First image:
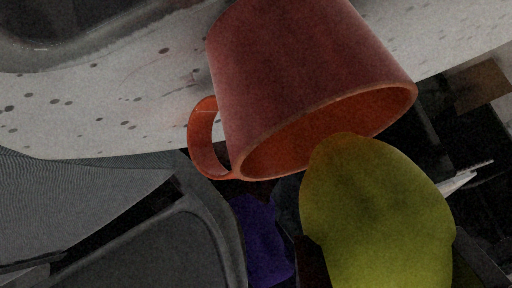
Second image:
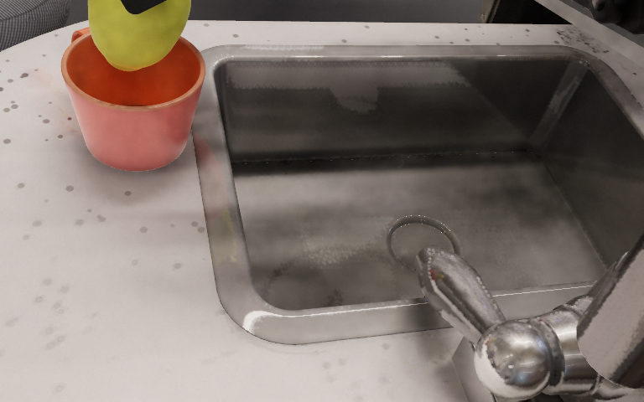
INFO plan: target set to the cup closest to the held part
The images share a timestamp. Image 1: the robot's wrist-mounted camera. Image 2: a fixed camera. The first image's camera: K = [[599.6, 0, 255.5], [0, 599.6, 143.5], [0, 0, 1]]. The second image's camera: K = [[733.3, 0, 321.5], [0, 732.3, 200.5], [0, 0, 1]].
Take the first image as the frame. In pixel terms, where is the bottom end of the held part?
(330, 141)
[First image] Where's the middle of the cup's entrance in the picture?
(326, 137)
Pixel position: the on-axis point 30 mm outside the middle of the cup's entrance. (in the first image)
(371, 232)
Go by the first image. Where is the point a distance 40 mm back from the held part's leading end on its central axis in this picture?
(394, 261)
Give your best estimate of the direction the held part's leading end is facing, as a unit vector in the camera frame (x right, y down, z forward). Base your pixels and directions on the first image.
[-0.36, -0.79, 0.49]
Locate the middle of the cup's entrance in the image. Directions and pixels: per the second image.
(134, 63)
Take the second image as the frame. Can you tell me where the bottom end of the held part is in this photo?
(123, 63)
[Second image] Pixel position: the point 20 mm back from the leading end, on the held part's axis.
(132, 24)
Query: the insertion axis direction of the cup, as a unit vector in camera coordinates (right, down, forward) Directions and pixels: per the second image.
[-0.16, 0.68, 0.72]
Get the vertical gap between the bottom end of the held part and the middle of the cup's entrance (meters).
0.0006 m
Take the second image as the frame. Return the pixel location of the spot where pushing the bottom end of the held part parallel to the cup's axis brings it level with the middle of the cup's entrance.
(123, 64)
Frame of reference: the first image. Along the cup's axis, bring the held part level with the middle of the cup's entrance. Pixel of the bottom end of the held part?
(330, 139)
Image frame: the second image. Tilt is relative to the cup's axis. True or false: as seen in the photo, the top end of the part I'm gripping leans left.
False
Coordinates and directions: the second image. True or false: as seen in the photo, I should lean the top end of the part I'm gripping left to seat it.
True
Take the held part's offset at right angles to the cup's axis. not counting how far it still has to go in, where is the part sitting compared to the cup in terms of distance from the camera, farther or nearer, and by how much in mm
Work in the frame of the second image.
nearer, 0.8 mm
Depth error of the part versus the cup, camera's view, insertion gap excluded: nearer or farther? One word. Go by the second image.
nearer
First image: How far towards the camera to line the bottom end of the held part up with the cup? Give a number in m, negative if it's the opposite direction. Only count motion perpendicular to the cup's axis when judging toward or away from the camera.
0.0045
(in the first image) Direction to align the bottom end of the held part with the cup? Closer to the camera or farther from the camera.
closer
